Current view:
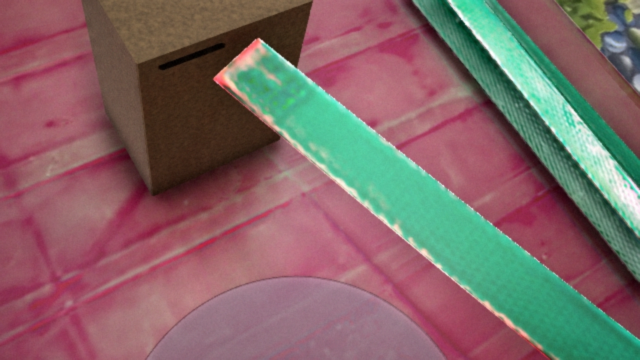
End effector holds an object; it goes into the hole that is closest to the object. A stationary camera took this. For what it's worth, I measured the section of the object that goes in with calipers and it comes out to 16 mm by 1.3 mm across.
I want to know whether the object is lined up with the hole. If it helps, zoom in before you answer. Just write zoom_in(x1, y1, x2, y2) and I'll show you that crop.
zoom_in(80, 0, 360, 280)
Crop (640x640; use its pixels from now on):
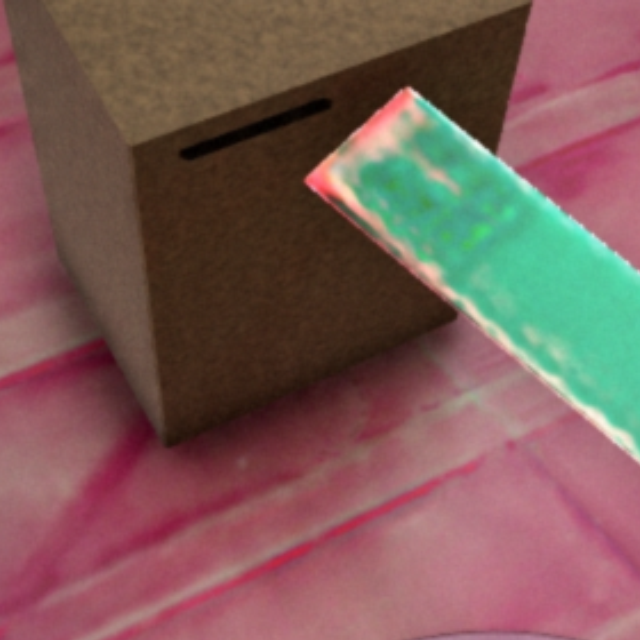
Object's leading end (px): (356, 132)
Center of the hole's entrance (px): (257, 128)
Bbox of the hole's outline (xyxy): [178, 98, 332, 159]
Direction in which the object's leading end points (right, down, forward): [-0.76, -0.62, 0.20]
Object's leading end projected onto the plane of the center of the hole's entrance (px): (333, 97)

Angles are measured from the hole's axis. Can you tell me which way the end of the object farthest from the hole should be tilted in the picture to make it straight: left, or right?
Left

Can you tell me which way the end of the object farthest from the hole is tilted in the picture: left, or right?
Right

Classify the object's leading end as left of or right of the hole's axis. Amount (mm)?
8 mm right

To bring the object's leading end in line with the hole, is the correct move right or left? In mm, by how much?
8 mm left

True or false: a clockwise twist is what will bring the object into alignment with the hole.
True

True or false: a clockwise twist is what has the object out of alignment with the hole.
False

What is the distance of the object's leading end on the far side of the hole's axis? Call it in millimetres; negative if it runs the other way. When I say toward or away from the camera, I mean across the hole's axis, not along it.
3

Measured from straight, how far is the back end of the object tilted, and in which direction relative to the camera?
5°, away from the camera

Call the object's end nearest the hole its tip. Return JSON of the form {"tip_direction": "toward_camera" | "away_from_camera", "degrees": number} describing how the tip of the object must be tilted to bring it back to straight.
{"tip_direction": "away_from_camera", "degrees": 5}
